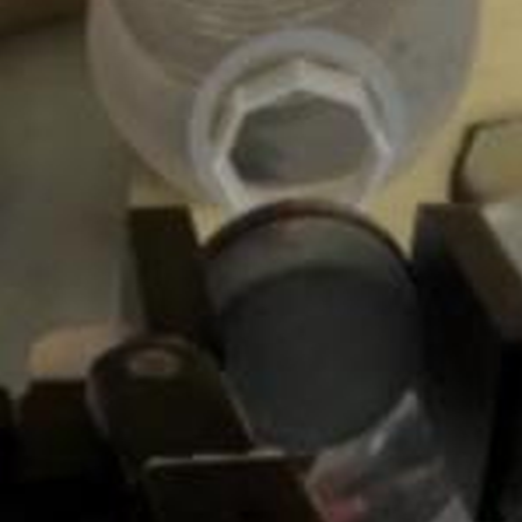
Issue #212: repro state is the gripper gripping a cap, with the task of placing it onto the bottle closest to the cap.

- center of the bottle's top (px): (301, 161)
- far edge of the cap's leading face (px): (313, 417)
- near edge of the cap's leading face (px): (275, 201)
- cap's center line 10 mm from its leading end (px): (309, 354)
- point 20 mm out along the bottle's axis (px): (314, 232)
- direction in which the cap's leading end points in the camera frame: [-0.05, -0.46, 0.88]
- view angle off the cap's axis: 29°
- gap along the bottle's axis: 34.9 mm
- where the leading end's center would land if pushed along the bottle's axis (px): (275, 180)
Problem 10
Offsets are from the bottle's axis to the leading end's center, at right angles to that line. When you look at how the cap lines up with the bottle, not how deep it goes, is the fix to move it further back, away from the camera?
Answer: No
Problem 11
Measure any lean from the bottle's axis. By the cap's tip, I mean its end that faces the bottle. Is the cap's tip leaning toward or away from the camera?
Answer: It's leaning away from the camera.
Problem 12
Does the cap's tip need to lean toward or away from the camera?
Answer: It needs to lean toward the camera.
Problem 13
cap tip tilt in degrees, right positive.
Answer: -6
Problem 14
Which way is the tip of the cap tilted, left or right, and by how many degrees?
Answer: Left, 6 degrees
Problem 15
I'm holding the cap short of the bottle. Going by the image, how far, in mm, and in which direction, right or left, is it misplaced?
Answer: 4.0 mm, left
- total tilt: 7°
